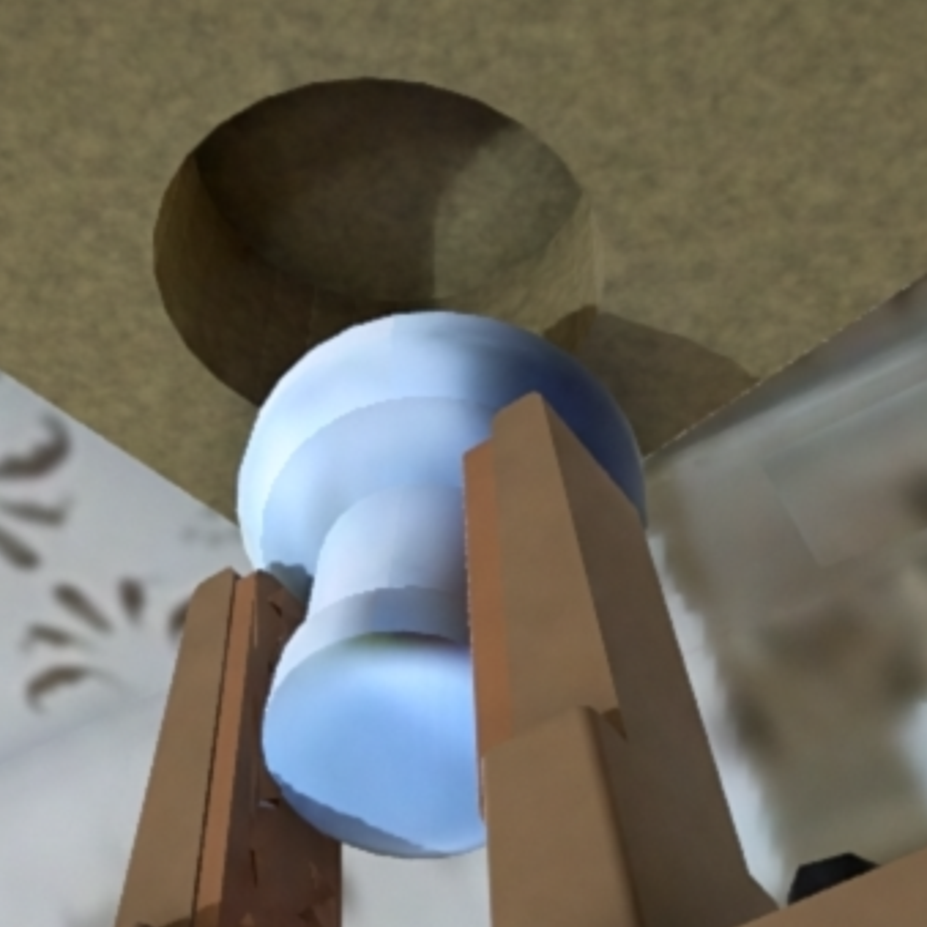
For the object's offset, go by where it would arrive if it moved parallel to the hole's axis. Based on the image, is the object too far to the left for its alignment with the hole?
No
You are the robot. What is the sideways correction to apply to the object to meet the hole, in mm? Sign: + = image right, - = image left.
-7 mm
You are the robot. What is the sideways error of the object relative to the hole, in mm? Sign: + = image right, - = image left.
+7 mm
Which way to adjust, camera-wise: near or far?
Near.
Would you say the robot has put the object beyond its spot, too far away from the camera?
Yes
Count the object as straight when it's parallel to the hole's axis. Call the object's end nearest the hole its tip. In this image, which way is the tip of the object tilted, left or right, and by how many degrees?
Right, 3 degrees
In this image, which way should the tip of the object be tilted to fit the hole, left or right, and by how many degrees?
Left, 3 degrees
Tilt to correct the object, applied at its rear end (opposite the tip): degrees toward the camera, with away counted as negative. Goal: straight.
-14°
